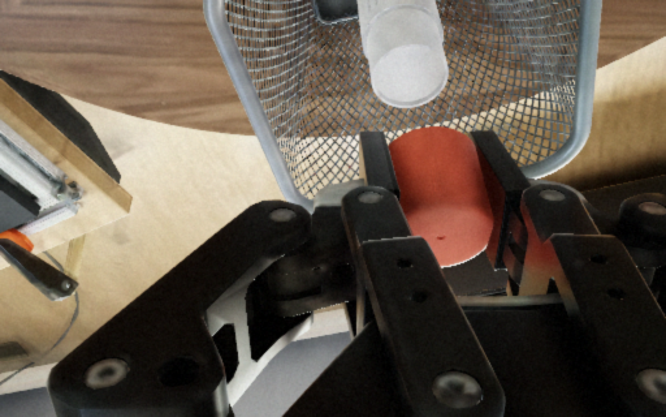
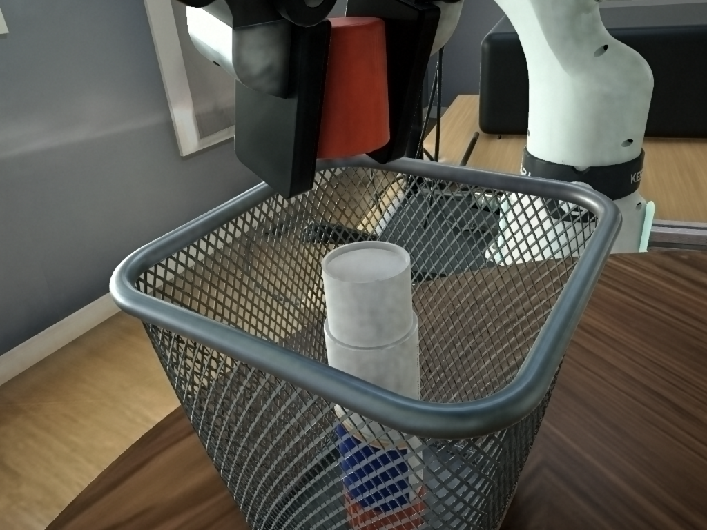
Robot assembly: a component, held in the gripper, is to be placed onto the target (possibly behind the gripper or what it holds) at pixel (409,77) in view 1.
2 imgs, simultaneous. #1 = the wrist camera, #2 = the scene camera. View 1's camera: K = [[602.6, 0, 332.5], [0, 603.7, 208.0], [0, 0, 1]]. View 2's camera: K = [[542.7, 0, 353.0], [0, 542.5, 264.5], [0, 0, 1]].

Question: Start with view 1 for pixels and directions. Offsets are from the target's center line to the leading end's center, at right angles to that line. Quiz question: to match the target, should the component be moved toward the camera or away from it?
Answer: Toward it
